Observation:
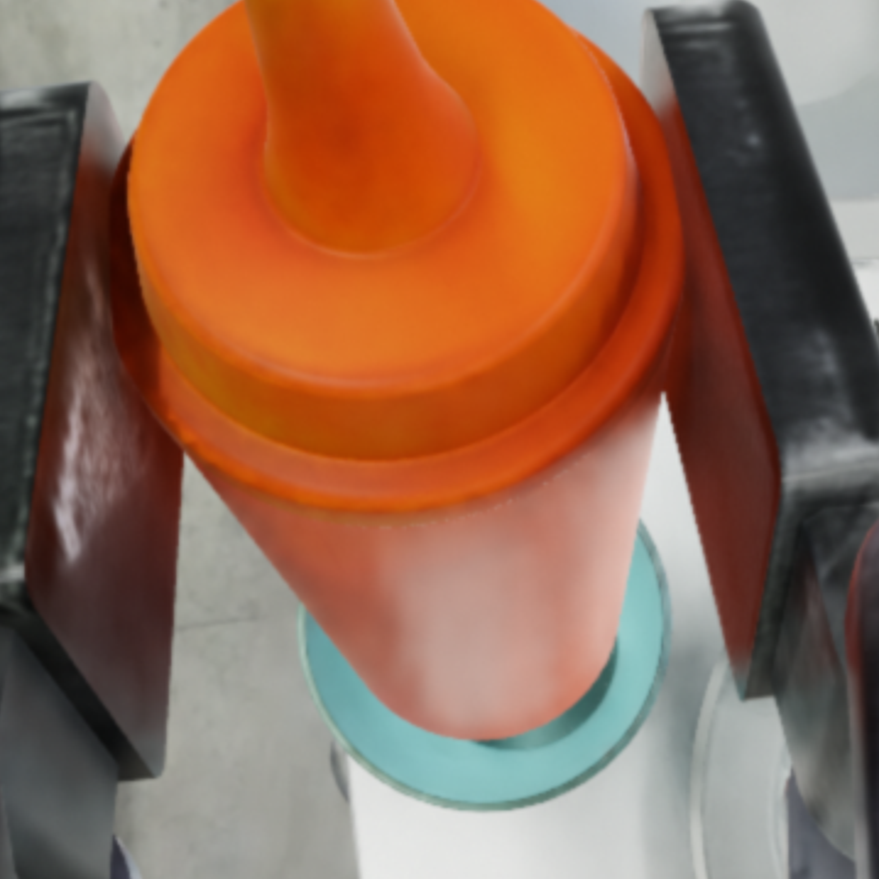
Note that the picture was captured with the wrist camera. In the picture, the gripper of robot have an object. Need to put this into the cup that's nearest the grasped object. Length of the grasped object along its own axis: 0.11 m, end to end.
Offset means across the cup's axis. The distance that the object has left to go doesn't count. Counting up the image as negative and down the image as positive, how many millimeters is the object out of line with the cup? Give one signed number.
-2.0 mm

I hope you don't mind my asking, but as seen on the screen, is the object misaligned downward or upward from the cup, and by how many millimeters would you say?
Upward, 2.0 mm

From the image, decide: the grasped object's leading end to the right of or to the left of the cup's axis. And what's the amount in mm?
0.1 mm right

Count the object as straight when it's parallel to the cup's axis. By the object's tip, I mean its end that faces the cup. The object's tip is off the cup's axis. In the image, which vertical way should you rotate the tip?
Up

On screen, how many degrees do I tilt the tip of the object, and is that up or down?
10.7°, up

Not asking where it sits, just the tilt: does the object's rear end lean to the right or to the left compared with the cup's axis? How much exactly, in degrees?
1.2° right

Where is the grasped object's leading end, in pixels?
(479, 603)

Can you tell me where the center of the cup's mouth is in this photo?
(482, 621)

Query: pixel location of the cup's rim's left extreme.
(304, 622)

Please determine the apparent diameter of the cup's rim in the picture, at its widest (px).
359

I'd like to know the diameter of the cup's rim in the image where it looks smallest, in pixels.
354

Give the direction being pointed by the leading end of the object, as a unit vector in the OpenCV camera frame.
[0.05, 0.25, 0.97]

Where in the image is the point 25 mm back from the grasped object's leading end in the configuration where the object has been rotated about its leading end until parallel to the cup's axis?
(459, 584)

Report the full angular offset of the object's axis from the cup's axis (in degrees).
10.7
